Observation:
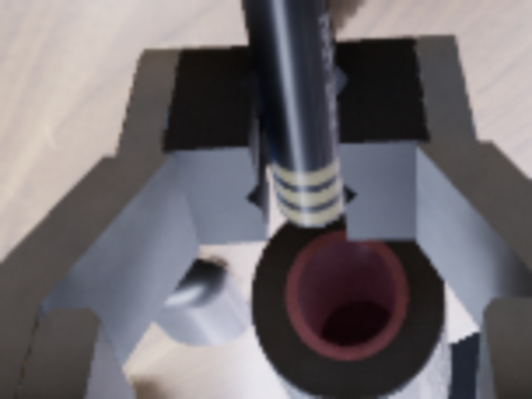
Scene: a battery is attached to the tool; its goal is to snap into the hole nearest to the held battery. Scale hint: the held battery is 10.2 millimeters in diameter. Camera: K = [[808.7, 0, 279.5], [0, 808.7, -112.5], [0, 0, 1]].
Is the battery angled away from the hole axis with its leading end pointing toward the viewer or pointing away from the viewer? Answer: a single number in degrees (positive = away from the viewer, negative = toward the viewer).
-9.7
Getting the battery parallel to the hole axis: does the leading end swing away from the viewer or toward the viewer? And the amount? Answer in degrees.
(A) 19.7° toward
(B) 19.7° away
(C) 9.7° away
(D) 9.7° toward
C
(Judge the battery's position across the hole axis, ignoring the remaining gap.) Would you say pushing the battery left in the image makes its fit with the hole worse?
Yes
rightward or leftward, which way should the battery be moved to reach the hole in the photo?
rightward
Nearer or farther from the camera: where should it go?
nearer
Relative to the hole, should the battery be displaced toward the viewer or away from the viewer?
Toward the viewer
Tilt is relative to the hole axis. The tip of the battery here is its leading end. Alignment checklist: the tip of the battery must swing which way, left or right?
right
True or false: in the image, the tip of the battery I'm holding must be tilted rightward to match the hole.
True
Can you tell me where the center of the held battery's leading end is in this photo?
(313,200)
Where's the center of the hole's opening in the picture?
(346,291)
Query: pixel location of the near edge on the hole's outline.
(361,344)
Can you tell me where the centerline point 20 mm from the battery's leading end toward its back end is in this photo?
(299,102)
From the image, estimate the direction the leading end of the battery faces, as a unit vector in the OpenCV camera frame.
[0.11, 0.83, 0.55]
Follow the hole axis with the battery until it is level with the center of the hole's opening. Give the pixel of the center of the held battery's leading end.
(328,252)
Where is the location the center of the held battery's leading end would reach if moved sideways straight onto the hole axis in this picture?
(331,242)
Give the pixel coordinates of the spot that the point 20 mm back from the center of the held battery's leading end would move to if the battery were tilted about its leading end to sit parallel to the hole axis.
(291,129)
